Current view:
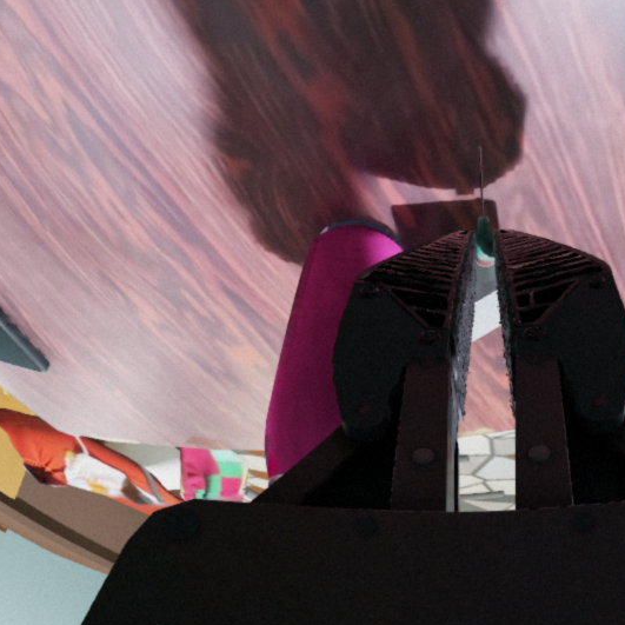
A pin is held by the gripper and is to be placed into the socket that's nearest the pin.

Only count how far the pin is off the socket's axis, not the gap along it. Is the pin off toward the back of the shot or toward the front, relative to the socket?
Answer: Toward the back
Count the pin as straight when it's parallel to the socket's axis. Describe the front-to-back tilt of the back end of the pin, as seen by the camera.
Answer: Leaning away from the camera
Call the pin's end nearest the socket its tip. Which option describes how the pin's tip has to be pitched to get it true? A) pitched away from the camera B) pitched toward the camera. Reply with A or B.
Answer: A
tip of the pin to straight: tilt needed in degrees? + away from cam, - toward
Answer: +12°
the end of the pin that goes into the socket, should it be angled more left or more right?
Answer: right
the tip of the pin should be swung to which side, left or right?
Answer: right
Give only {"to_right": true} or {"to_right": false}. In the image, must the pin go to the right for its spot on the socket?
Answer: {"to_right": false}
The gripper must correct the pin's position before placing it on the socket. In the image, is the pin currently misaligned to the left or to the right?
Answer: To the right
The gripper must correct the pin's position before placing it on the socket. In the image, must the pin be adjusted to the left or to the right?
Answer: To the left
